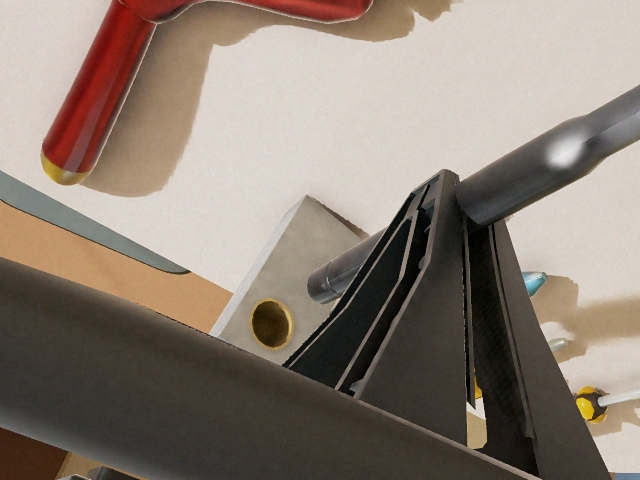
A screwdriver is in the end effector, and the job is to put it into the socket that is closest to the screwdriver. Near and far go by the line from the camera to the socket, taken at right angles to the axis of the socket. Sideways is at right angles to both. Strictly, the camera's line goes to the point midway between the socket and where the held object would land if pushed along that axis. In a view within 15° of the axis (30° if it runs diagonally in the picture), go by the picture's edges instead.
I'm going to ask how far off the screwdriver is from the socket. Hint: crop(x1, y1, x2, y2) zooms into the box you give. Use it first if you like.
crop(240, 190, 410, 360)
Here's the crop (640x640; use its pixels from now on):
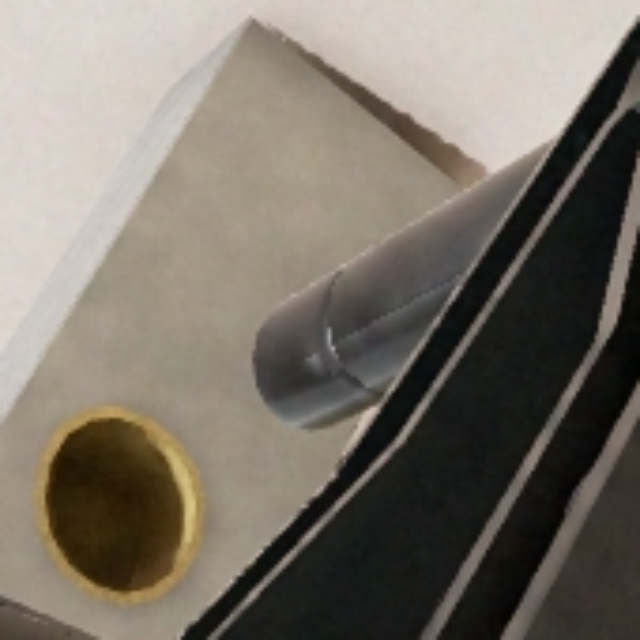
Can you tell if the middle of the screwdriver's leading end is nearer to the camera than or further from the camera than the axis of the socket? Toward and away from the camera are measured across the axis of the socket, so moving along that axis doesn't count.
further
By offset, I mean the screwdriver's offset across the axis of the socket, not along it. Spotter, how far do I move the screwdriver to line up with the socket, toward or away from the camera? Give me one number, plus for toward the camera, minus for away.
+3 mm
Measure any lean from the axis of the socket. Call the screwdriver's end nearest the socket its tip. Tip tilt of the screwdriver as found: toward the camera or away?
As found, the tip is tilted 9° away from the camera.
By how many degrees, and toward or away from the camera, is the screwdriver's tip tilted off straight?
9 degrees, away from the camera.
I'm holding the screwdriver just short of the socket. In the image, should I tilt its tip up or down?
Down
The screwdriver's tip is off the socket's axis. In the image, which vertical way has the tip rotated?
Up
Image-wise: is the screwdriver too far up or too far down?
Too far up
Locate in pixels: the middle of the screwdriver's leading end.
[304, 366]
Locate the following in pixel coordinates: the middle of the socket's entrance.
[120, 504]
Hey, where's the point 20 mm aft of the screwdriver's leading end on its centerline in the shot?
[426, 300]
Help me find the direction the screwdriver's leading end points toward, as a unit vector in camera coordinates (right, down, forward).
[-0.44, 0.30, 0.85]
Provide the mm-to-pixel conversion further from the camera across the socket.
9.6
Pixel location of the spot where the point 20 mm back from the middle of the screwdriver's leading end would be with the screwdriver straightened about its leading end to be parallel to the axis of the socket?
[447, 271]
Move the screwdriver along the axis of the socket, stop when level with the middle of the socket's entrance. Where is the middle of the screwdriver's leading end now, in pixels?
[134, 479]
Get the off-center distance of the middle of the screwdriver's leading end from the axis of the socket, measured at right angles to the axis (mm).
3 mm
